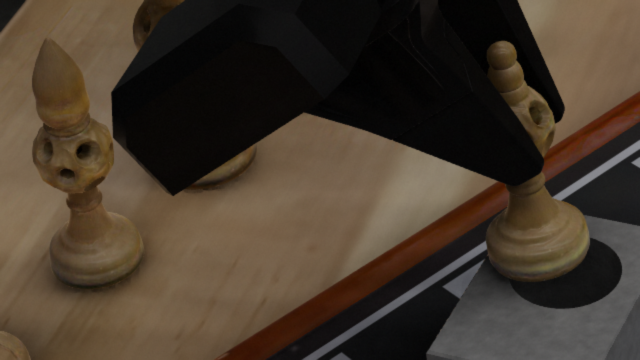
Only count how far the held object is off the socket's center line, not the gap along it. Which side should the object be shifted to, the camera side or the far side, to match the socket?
The camera side, 5.0 mm.

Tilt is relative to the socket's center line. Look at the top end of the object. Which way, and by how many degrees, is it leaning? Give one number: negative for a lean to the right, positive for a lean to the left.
+6°

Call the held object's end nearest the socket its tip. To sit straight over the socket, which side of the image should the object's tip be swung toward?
Left

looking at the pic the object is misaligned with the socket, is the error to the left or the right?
to the left

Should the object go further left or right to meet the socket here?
right

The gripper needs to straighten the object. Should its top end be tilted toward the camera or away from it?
toward

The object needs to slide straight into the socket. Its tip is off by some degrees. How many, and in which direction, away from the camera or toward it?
5 degrees, toward the camera.
